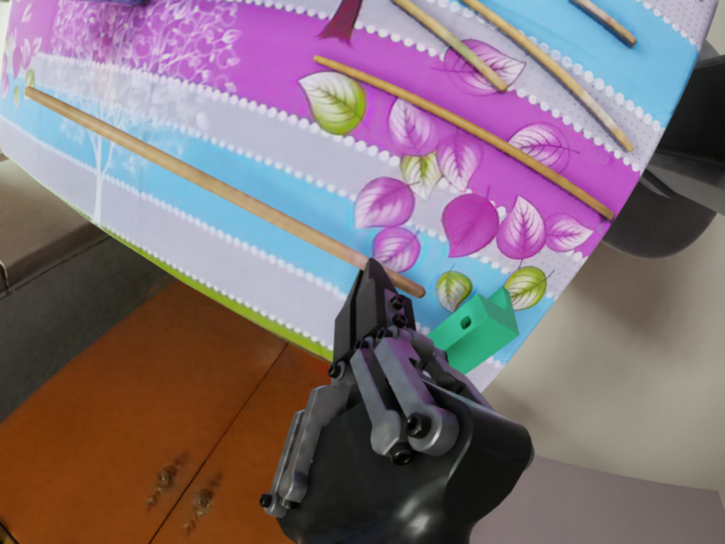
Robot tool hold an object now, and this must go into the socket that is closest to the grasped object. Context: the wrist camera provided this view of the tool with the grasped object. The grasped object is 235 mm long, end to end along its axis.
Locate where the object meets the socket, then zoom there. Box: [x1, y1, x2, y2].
[360, 240, 490, 370]
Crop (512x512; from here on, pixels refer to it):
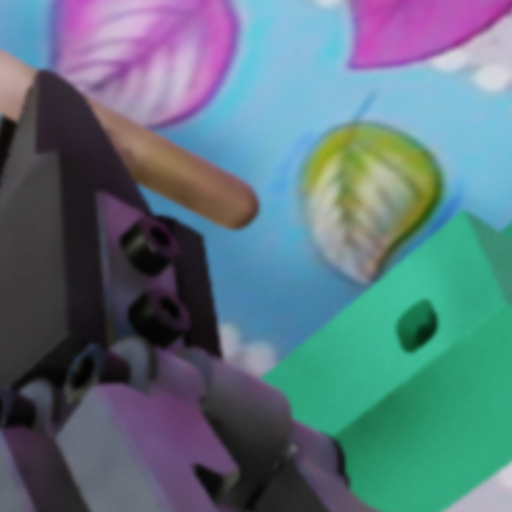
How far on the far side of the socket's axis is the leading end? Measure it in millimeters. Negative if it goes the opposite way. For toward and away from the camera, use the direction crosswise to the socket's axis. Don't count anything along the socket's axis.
10
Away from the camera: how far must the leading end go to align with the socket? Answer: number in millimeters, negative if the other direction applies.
-10
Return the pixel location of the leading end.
(251, 213)
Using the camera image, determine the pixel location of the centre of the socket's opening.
(417, 325)
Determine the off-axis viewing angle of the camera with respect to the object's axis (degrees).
54 deg
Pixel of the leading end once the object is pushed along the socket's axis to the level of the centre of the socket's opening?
(387, 287)
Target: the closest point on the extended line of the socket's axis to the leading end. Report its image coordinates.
(278, 252)
